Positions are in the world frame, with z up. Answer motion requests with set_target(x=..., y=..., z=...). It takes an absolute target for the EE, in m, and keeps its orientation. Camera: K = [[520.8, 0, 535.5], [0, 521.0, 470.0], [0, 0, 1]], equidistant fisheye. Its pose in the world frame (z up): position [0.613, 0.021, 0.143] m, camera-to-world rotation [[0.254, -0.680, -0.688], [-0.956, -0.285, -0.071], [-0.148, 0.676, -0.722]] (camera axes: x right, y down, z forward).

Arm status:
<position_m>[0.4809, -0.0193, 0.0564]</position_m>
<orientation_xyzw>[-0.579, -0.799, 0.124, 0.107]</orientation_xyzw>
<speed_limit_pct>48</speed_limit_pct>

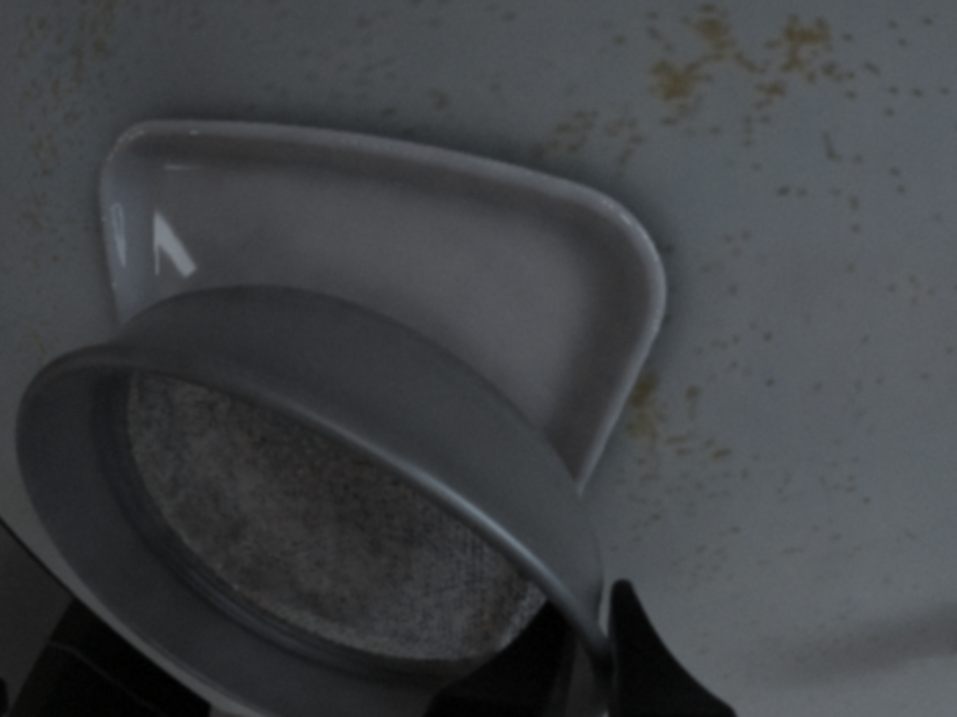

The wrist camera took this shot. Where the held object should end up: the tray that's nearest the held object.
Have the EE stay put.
set_target(x=0.4809, y=-0.0193, z=0.0564)
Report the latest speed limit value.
48%
